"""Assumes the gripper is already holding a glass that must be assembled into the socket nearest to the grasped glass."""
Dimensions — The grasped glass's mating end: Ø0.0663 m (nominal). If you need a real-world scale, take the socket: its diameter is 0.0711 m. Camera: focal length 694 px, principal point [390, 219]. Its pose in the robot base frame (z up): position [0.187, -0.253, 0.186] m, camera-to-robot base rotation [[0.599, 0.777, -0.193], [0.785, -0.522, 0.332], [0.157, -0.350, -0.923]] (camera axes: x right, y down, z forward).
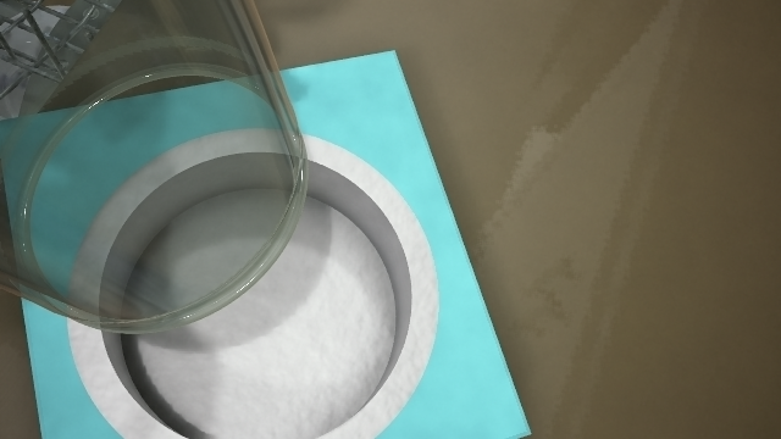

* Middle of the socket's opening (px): [261, 290]

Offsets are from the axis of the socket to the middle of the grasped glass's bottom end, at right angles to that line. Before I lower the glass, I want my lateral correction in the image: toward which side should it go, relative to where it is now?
The right.
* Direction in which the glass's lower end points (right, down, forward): [0.12, 0.42, 0.90]
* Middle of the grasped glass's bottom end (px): [163, 190]
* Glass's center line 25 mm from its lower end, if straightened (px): [144, 137]

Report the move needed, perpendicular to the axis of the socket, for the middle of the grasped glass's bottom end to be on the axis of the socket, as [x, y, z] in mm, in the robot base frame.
[26.8, 6.7, 0.0]

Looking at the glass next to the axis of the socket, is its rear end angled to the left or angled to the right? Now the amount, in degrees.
14° left

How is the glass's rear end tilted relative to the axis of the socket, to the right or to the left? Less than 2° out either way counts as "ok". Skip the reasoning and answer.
Left
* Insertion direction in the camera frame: [-0.16, 0.35, 0.92]

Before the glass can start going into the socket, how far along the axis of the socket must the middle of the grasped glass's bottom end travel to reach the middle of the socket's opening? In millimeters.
Hard to tell when looking along the axis: roughly 2 to 20 mm. A side view would help.

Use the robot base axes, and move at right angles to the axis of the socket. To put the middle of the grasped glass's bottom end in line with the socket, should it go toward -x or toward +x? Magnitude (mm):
26.8 mm +x

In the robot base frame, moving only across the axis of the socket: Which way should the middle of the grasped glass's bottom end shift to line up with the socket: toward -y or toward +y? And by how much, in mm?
6.7 mm +y

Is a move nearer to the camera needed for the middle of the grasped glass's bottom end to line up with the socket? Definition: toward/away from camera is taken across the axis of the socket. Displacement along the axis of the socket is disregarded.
Yes
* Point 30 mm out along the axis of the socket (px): [259, 250]
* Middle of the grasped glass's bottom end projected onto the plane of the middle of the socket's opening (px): [173, 215]

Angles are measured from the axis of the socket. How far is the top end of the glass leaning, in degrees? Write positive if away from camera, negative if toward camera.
+9°
